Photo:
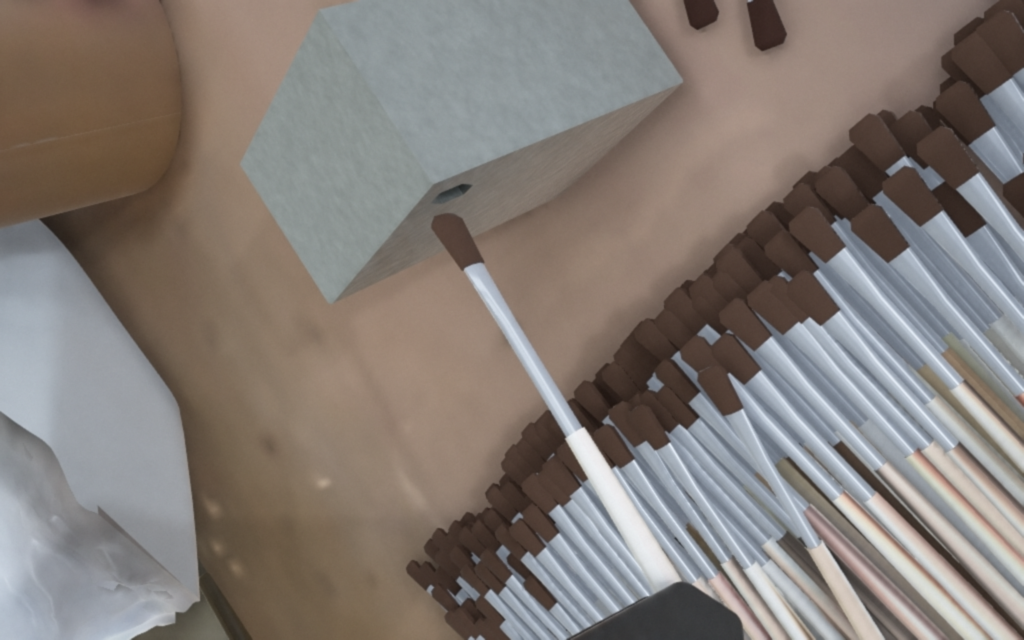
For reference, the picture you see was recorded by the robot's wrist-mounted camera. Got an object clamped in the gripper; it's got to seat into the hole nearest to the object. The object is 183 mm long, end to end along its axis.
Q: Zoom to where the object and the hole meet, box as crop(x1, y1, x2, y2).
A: crop(320, 130, 570, 380)
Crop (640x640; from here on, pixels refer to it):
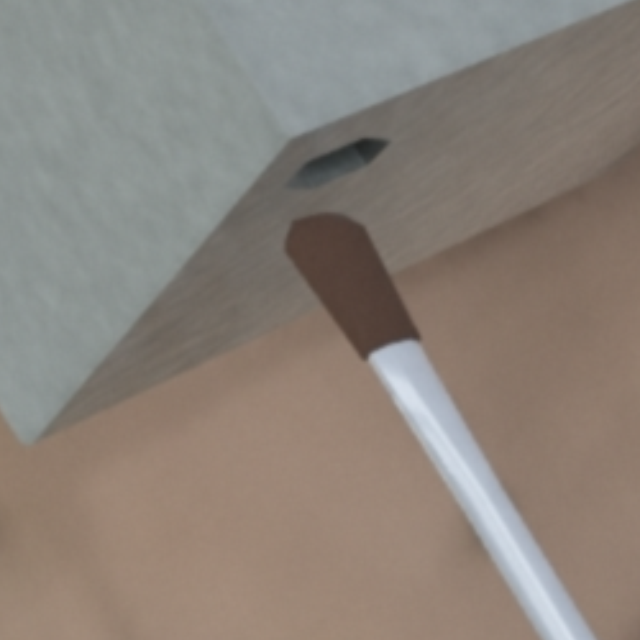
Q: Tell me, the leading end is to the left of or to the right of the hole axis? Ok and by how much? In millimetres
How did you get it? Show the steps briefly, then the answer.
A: Leading end at (313, 219), hole at (338, 163)
Gap along the axis ≈ 4.2 mm
Pushed straight in, it lands at (277, 164)
Its miss has a component of 51.3 px left
Scale that way ≈ 15.27 px/mm
Offset = 51.3 / 15.27 = 3.4 mm
Final answer: left, 3.4 mm
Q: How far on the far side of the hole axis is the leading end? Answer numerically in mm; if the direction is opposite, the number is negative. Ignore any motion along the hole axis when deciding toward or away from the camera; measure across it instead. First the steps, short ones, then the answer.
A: Leading end at (313, 219), hole at (338, 163)
Gap along the axis ≈ 4.2 mm
Pushed straight in, it lands at (277, 164)
Its miss has a component of 32.9 px to the near side
Scale that way ≈ 3.48 px/mm
Offset = 32.9 / 3.48 = 9.5 mm
Final answer: -9.5
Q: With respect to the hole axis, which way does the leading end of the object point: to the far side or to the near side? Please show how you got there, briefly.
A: If it were straight, the object would be seen about 78° from end-on
It's seen about 71° from end-on
Its back end leans 78 - 71 = 7° to the near side, so its leading end points to the far side
Final answer: far side
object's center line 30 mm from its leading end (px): (557, 620)
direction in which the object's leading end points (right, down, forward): [-0.51, -0.84, 0.20]
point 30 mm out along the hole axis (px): (582, 535)
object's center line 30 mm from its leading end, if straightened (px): (572, 616)
